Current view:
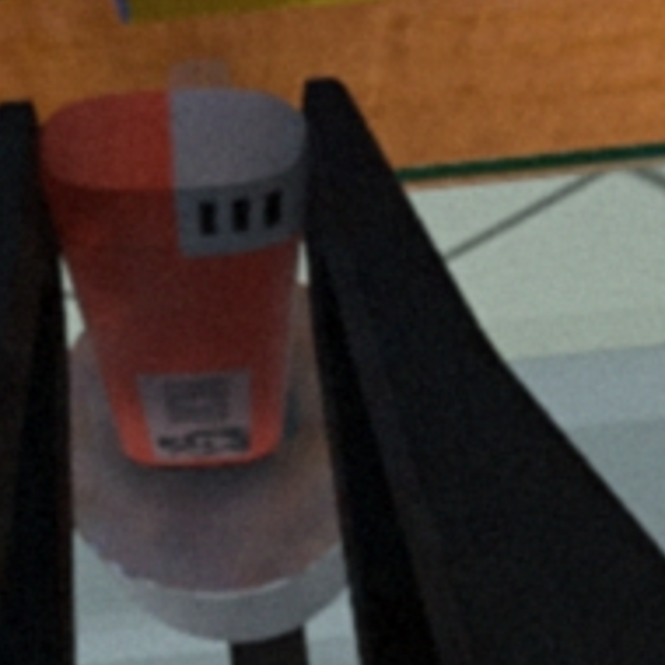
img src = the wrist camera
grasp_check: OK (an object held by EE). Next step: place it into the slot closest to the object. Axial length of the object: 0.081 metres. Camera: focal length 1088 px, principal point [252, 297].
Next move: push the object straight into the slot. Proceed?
No. Tilt the object's tail end 3° left, pivoting on its leading end. Shift the object 0.0029 m right and 0.0020 m to the far side. Then slide it straight in.

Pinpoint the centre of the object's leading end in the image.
[201, 433]

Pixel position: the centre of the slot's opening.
[217, 418]

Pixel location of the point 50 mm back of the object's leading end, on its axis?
[187, 290]

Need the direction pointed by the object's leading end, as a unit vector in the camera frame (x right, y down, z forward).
[-0.01, 0.44, 0.90]

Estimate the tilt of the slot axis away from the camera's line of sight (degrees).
20°

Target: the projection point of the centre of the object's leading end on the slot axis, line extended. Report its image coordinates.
[216, 416]

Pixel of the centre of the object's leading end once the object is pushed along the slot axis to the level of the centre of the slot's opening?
[202, 435]
